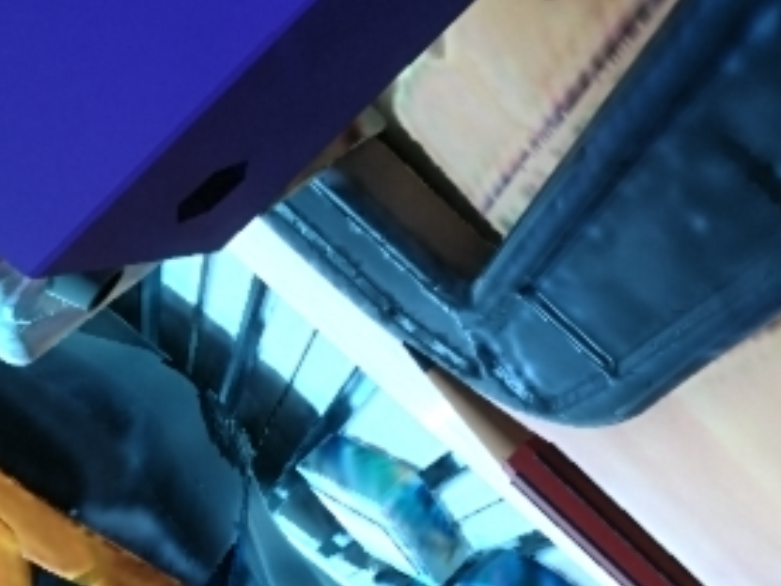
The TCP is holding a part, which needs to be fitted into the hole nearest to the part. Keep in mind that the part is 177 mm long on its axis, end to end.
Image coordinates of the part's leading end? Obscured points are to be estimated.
x=403, y=342

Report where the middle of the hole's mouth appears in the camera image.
x=212, y=192

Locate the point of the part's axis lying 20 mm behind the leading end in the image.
x=519, y=451

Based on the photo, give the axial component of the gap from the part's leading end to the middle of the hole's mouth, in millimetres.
27.9

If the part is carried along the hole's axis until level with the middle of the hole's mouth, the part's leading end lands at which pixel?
x=219, y=175

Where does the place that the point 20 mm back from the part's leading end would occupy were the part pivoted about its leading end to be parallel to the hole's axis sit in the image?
x=522, y=450

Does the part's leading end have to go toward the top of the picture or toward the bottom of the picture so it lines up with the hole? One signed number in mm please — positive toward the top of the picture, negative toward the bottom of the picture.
-2.0

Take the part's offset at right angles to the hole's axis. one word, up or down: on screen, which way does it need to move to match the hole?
down

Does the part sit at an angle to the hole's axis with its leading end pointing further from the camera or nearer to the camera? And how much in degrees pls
12 degrees further

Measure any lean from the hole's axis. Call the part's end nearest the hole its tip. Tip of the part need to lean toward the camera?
Yes
